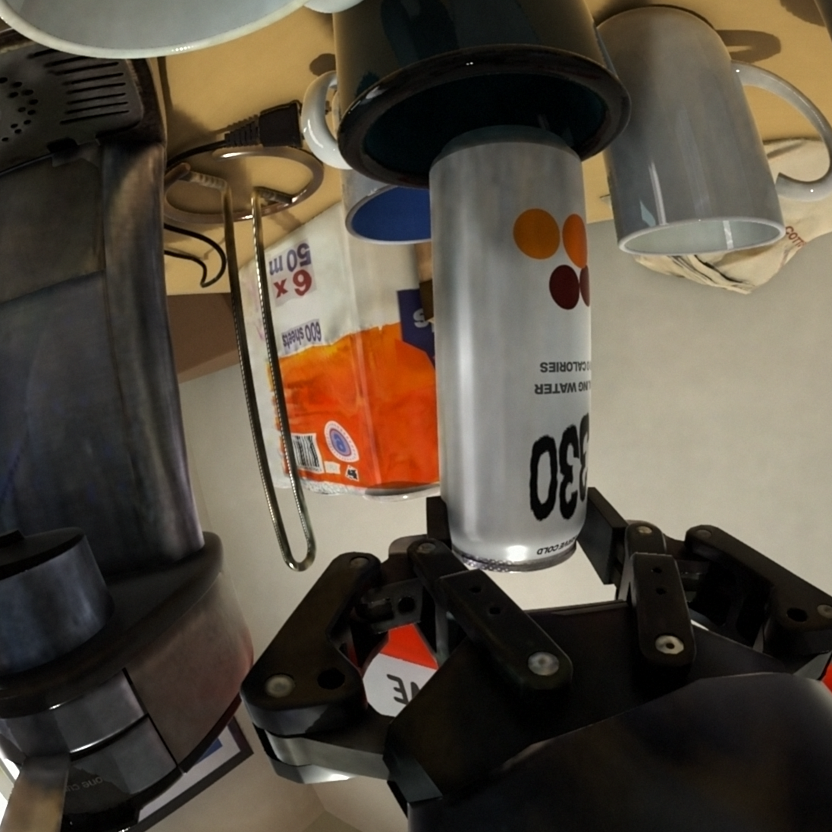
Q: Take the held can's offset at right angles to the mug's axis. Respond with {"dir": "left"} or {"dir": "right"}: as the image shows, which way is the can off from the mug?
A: {"dir": "right"}

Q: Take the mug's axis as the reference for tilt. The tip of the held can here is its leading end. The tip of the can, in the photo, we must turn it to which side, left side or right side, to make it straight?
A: left

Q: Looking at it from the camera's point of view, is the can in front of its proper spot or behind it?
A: behind
